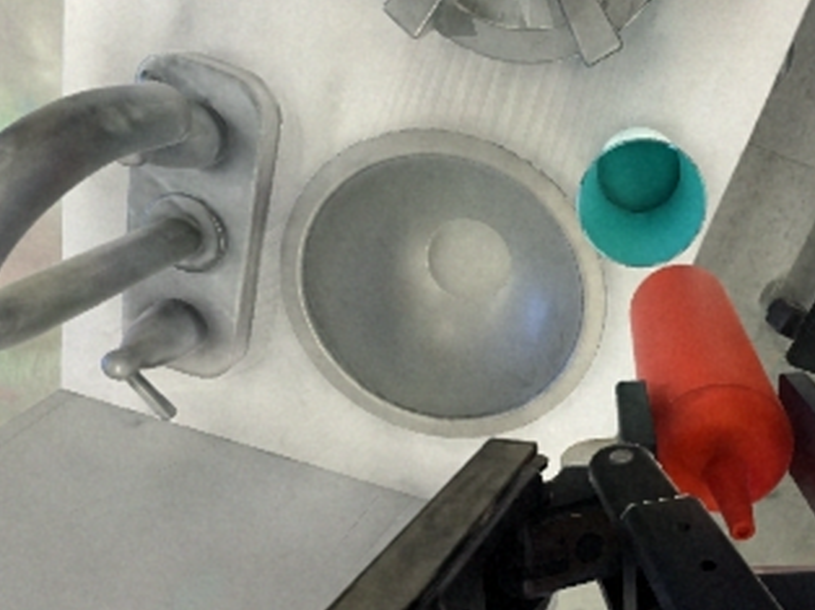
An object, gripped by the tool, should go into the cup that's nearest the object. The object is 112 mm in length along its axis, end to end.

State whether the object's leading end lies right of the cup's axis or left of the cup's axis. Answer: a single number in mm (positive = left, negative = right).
-7.4
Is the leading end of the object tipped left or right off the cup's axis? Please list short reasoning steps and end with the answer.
Leading end at [678, 309]
50 mm back along its center line: [698, 379]
If it were straight, that would be at [691, 377]
The difference has a component of 7.0 px right
At about 3.63 px/mm, that's 7.0 / 3.63 = 1.9 mm
Its rear end leans asin(1.9 / 50) = 2° that way, so its leading end points left
=> left
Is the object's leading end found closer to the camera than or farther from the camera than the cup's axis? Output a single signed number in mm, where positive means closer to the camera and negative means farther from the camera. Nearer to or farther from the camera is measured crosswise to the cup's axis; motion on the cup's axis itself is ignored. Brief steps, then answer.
Leading end at [678, 309], cup at [641, 205]
Gap along the axis ≈ 34.5 mm
Pushed straight in, it lands at [672, 276]
Its miss has a component of 75.5 px farther from the camera
Scale that way ≈ 2.54 px/mm
Offset = 75.5 / 2.54 = 29.7 mm
=> -29.7
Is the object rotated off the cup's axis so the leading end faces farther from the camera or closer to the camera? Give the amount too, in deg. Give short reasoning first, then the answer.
If it were straight, the object would be seen about 22° from end-on
It's seen about 24° from end-on
Its rear end leans 24 - 22 = 2° farther from the camera, so its leading end points closer to the camera
=> closer, 2 degrees
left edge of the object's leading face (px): [629, 318]
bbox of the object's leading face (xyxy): [629, 262, 728, 353]
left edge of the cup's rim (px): [580, 216]
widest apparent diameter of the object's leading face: 100 px
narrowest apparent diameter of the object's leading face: 90 px
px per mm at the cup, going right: 2.7
